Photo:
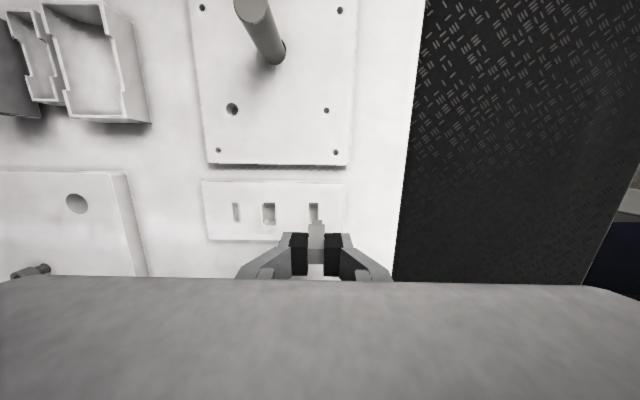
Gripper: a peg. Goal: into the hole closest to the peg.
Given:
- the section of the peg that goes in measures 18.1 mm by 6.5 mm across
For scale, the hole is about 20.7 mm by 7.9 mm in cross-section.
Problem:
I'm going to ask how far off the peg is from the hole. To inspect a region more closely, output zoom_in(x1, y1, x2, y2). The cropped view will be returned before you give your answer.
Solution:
zoom_in(260, 170, 360, 270)
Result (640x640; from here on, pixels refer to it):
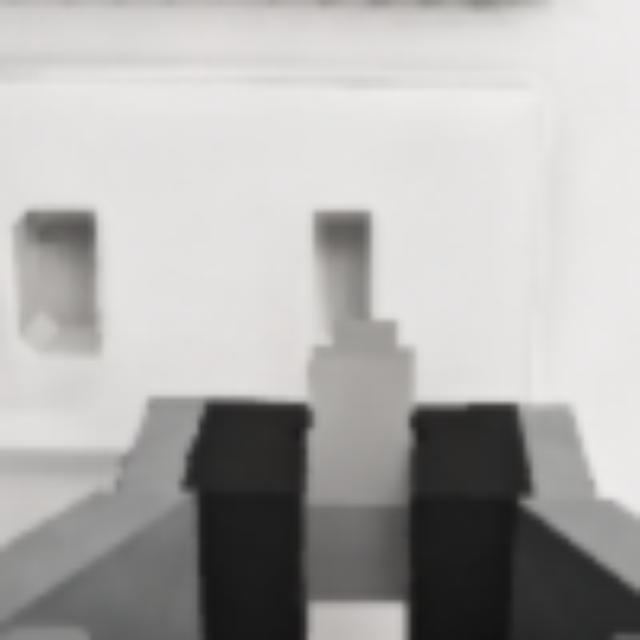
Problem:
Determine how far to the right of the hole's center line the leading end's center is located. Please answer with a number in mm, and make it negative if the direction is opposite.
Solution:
+3.7
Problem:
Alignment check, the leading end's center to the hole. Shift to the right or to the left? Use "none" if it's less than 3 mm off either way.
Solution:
Left
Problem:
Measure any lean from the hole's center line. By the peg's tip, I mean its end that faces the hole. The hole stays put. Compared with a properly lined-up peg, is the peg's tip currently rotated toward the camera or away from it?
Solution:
The tip is rotated 5° toward the camera.
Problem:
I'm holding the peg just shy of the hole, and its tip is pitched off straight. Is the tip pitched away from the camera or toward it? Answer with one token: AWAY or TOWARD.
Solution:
TOWARD
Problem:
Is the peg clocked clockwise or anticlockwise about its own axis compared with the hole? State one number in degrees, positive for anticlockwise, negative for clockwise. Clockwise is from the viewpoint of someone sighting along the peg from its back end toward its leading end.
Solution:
0
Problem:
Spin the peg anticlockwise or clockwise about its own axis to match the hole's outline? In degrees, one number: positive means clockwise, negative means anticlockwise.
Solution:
0
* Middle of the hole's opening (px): [341, 290]
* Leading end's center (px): [364, 400]
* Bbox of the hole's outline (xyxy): [310, 213, 372, 364]
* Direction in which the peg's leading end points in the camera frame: [0.01, -0.33, 0.94]
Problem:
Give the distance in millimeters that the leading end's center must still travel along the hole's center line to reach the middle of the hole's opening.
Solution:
Unclear at this size: roughly 31 to 48 mm. A closer look would help.
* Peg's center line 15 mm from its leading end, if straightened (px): [361, 468]
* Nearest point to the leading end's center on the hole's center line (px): [328, 399]
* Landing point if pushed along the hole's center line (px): [369, 290]
